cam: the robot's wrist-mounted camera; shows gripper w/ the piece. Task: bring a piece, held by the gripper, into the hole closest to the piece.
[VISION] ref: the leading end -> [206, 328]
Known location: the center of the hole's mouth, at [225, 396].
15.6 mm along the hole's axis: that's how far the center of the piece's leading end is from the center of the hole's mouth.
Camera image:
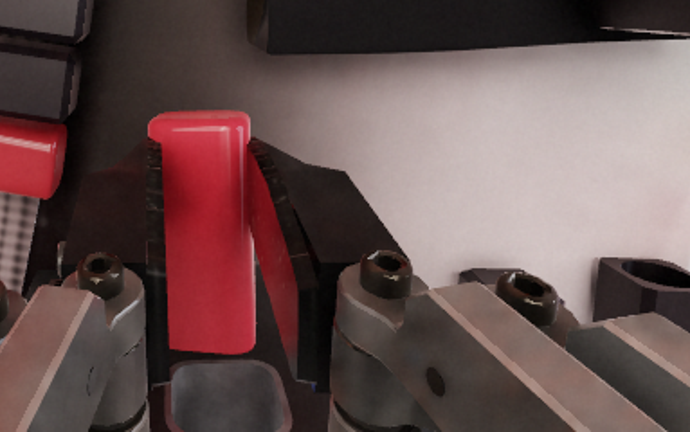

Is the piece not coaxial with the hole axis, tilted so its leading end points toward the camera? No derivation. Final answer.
Yes
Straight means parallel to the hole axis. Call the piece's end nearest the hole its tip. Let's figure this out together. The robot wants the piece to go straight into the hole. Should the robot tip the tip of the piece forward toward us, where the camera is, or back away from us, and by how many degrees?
Back away from us, 6 degrees.
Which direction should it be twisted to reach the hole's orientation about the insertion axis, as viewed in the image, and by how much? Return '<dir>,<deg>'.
counterclockwise,9
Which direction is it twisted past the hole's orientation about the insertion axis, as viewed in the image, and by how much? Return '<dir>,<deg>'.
clockwise,9
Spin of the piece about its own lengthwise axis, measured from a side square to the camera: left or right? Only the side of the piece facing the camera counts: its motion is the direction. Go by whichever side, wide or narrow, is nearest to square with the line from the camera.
Left
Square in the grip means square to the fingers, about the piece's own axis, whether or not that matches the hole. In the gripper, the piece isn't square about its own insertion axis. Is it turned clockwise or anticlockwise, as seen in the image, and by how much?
clockwise, 10°
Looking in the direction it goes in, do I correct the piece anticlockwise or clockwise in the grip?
anticlockwise
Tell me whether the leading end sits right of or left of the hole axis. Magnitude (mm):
3.3 mm left
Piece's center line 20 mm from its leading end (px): [203, 235]
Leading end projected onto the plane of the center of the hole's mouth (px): [209, 395]
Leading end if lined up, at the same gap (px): [222, 328]
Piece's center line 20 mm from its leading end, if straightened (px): [202, 239]
